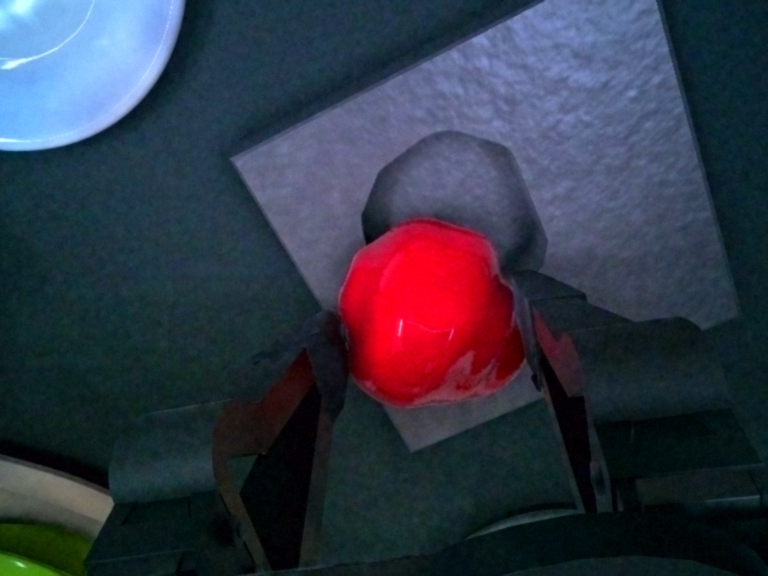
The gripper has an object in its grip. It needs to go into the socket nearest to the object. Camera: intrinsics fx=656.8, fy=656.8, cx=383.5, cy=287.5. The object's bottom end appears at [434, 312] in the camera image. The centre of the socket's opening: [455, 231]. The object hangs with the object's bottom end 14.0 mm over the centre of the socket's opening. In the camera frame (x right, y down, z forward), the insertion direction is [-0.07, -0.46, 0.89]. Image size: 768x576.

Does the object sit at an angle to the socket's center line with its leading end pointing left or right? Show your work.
Leading end at [434, 312]
20 mm back along its center line: [433, 352]
If it were straight, that would be at [445, 352]
The difference has a component of 10.5 px left
At about 4.07 px/mm, that's 10.5 / 4.07 = 2.6 mm
Its back end leans asin(2.6 / 20) = 7° that way, so its leading end points right
=> Right

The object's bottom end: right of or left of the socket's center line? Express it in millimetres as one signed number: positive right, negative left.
-12.6

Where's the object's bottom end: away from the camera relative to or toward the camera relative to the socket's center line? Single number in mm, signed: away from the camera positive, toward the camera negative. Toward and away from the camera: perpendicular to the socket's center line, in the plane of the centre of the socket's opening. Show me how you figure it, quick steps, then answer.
Leading end at [434, 312], socket at [455, 231]
Gap along the axis ≈ 14.0 mm
Pushed straight in, it lands at [427, 289]
Its miss has a component of 45.8 px away from the camera
Scale that way ≈ 3.13 px/mm
Offset = 45.8 / 3.13 = 14.6 mm
=> 14.6

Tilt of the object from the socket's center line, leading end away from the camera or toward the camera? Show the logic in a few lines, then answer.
Leading end at [434, 312]
20 mm back along its center line: [433, 352]
If it were straight, that would be at [445, 352]
The difference has a component of 3.3 px toward the camera
At about 3.4 px/mm, that's 3.3 / 3.4 = 1.0 mm
Its back end leans asin(1.0 / 20) = 3° that way, so its leading end points away from the camera
=> Away
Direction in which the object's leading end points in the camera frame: [0.07, -0.46, 0.89]
